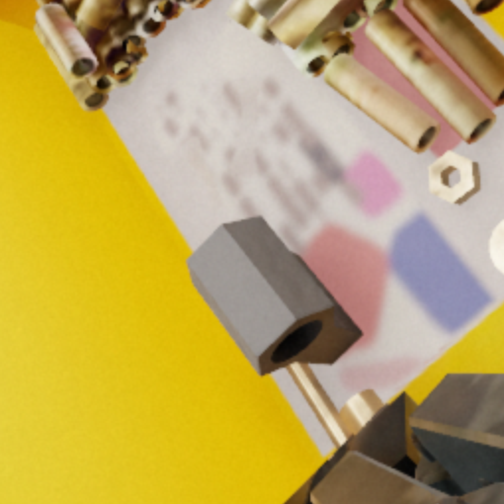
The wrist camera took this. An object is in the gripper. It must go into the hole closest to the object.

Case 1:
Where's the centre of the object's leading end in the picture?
(356, 403)
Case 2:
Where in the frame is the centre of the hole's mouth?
(297, 341)
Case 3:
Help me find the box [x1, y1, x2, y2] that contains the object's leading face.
[339, 388, 374, 418]
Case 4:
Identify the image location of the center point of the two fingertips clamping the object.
(382, 428)
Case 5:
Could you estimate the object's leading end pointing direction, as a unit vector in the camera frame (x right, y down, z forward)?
[-0.57, -0.64, 0.52]
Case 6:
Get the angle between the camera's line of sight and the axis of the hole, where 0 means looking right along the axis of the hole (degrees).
71°
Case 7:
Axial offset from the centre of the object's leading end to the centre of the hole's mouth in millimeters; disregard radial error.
14.9 mm
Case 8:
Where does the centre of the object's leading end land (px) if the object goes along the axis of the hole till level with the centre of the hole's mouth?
(312, 346)
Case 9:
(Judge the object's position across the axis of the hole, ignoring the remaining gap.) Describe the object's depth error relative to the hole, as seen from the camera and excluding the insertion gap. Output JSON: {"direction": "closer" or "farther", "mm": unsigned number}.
{"direction": "farther", "mm": 8.0}
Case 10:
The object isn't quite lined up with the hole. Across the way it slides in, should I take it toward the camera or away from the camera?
toward
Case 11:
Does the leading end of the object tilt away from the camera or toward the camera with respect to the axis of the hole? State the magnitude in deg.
away, 8°
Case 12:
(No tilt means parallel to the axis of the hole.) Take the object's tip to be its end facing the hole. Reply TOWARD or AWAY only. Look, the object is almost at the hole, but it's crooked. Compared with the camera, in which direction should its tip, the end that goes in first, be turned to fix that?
TOWARD
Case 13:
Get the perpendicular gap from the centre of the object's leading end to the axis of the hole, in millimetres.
8.2 mm
